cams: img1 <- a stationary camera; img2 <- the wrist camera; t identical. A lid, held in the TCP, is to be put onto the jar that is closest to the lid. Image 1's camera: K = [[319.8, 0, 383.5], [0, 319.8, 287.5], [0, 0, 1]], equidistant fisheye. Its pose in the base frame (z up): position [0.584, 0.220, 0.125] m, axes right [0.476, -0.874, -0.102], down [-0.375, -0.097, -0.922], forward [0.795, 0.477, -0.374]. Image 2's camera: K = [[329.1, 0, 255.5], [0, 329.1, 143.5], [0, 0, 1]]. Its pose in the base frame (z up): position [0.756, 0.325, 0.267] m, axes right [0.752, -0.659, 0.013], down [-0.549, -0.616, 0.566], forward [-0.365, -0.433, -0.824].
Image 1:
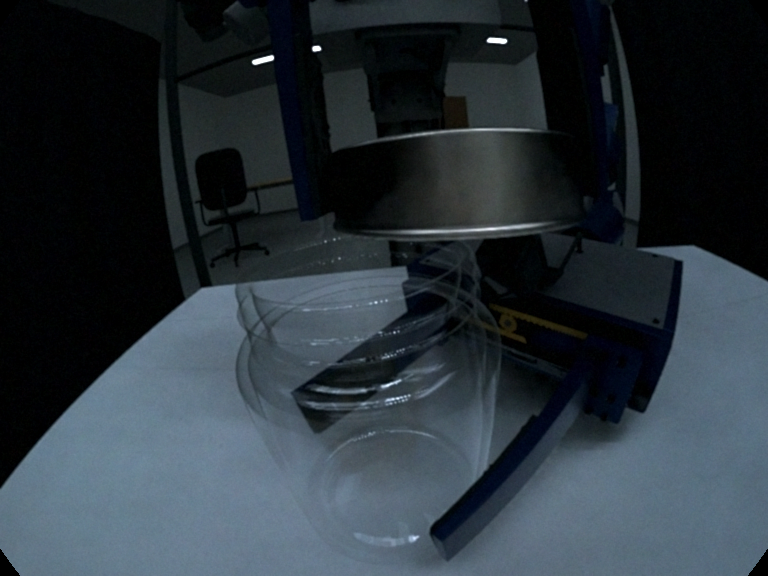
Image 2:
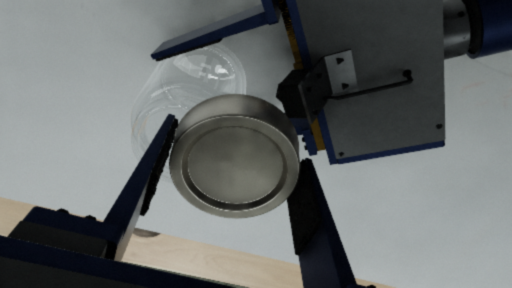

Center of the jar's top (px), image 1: (353, 255)
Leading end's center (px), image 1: (459, 212)
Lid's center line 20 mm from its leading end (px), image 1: (453, 144)
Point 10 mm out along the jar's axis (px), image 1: (347, 216)
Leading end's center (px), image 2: (236, 150)
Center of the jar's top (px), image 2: (181, 149)
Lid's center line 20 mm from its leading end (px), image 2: (235, 171)
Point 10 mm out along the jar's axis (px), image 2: (178, 159)
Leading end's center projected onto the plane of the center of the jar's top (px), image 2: (236, 145)
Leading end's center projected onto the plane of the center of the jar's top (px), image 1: (460, 232)
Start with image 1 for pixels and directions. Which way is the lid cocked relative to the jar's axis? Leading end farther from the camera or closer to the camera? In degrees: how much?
Closer, 1 degree
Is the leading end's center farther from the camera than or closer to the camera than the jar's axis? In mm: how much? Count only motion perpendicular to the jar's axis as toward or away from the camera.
Farther, 16.2 mm
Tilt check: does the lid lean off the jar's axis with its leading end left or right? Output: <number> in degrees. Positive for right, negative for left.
+1
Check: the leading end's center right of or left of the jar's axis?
Right
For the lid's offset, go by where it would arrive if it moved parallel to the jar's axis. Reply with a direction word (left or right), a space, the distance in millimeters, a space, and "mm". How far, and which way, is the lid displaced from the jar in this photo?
right 29.8 mm
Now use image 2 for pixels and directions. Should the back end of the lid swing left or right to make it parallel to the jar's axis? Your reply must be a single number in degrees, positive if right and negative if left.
+1
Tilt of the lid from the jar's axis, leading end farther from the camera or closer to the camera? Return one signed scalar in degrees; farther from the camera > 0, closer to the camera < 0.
+2
